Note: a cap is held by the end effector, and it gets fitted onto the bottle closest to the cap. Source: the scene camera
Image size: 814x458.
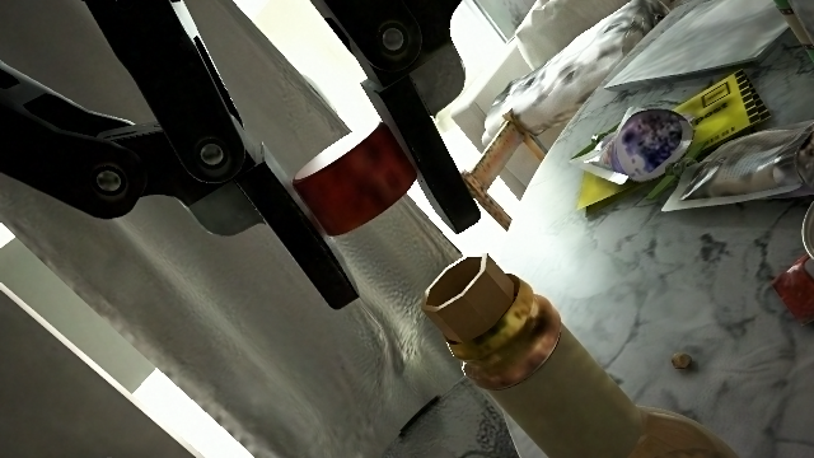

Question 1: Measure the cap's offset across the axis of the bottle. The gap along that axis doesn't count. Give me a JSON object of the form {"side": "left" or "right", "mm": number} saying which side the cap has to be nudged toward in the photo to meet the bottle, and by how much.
{"side": "right", "mm": 2.1}
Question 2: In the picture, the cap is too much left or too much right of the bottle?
Too much left
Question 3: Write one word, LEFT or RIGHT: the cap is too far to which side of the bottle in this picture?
LEFT
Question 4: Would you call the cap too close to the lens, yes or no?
No
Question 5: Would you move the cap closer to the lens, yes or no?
Yes
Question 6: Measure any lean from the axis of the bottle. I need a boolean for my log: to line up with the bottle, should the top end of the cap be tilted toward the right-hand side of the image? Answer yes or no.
no
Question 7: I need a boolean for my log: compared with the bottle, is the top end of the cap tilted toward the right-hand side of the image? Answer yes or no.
yes
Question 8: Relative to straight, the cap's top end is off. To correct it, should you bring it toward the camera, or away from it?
away
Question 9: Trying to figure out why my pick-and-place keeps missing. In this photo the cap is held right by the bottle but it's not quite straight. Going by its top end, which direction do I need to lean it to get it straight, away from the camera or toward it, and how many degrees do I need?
Away from the camera, 3°
